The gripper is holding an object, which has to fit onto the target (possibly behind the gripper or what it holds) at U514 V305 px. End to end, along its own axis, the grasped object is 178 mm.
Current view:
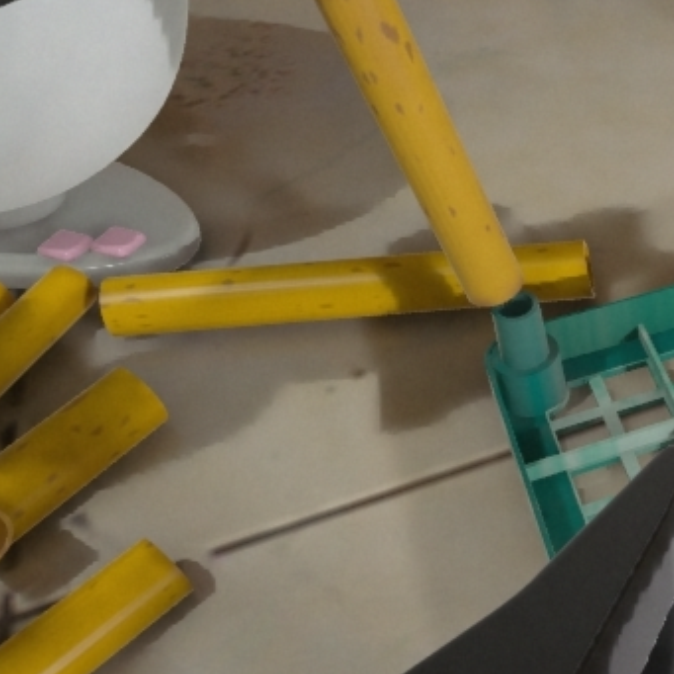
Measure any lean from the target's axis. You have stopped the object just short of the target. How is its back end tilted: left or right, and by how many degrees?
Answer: Left, 10°

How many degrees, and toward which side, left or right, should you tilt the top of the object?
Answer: 10 degrees, right

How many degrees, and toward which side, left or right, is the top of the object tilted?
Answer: 10 degrees, left

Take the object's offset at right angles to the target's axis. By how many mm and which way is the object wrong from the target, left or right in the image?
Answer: 4.8 mm left

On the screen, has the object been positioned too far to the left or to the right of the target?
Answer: It has been positioned too far to the left.

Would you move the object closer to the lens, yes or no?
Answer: Yes

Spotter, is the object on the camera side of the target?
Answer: No

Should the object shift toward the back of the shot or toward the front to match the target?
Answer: Toward the front
